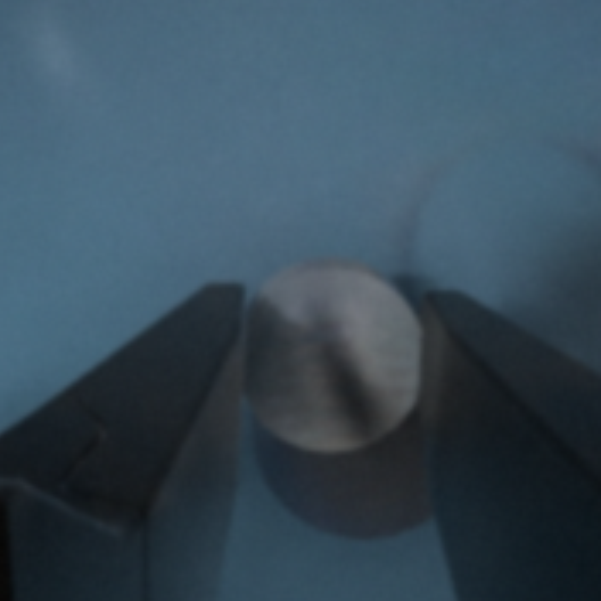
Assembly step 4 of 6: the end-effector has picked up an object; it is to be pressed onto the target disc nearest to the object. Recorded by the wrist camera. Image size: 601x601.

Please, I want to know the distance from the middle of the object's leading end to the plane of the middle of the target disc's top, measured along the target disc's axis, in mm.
19
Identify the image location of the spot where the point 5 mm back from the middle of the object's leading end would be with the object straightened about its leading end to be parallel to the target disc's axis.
(330, 357)
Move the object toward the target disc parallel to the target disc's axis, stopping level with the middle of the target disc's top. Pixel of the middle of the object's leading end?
(319, 308)
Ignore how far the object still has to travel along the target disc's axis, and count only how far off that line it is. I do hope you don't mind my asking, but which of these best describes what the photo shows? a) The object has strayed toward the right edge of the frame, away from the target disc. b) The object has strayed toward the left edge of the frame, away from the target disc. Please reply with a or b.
b
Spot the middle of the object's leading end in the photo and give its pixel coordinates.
(328, 345)
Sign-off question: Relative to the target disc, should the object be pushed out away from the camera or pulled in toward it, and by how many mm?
Out away from the camera, 17 mm
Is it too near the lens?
Yes
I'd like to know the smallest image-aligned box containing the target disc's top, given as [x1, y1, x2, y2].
[252, 318, 479, 539]
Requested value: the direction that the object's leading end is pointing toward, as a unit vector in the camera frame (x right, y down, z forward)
[-0.04, -0.12, 0.99]
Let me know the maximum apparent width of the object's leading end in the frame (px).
180
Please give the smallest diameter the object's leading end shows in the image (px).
174
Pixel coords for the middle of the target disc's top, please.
(366, 429)
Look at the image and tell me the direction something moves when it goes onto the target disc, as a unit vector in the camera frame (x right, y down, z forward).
[-0.03, -0.09, 1.00]
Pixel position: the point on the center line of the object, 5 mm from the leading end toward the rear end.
(331, 358)
